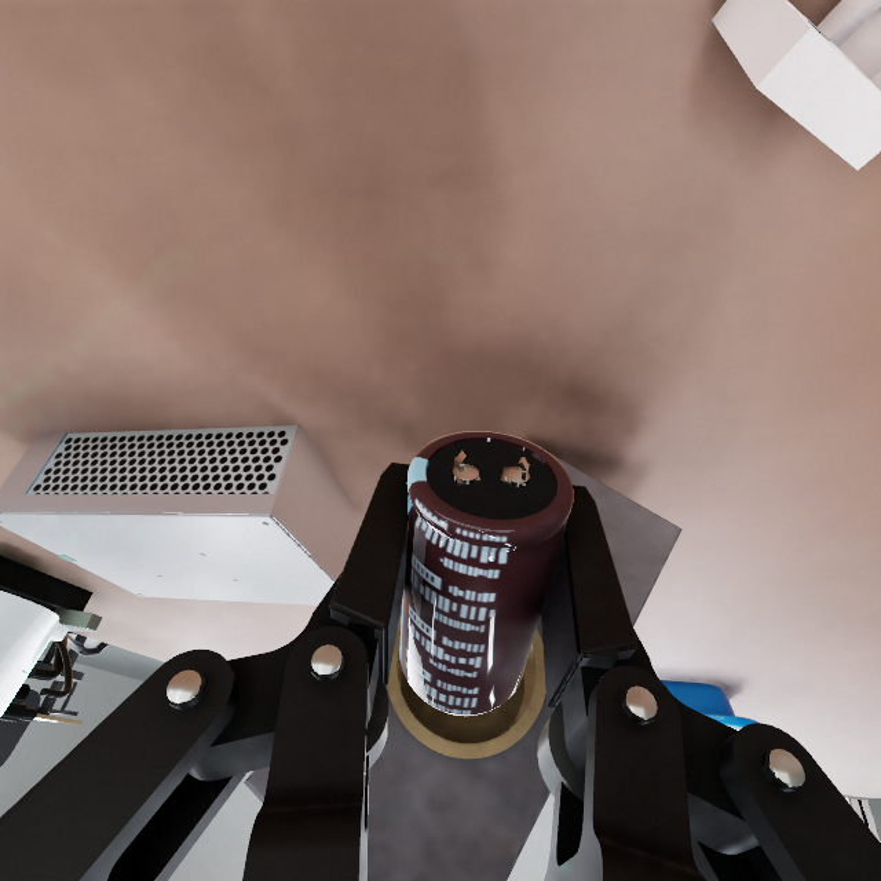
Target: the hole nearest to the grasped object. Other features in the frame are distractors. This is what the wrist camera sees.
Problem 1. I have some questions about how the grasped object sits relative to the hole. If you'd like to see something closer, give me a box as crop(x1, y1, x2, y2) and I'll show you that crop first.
crop(160, 451, 590, 881)
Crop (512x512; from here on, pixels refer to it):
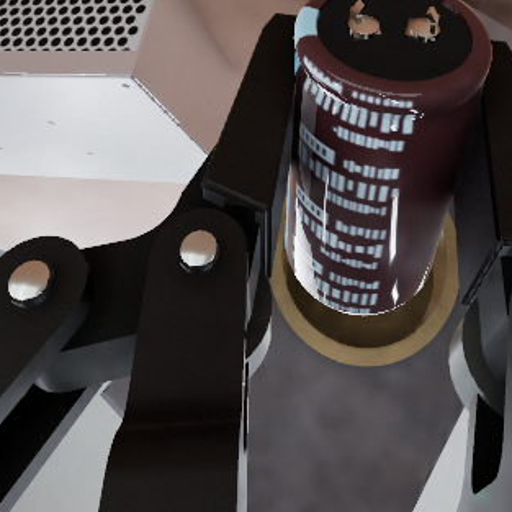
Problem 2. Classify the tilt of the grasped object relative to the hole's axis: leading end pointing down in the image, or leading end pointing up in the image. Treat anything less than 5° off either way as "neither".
Down
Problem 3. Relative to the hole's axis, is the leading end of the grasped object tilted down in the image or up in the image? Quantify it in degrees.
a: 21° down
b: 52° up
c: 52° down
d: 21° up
a
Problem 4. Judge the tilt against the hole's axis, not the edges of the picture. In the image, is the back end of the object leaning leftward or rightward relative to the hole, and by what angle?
Rightward, 3°
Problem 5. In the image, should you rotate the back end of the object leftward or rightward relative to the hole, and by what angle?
Leftward, 3°
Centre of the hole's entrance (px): (364, 251)
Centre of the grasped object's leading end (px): (358, 243)
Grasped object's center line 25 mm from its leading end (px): (370, 169)
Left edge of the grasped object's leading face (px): (285, 240)
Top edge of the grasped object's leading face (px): (354, 182)
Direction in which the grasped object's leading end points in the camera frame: [-0.07, 0.83, 0.56]
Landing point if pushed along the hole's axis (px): (356, 251)
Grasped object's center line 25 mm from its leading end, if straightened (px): (365, 213)
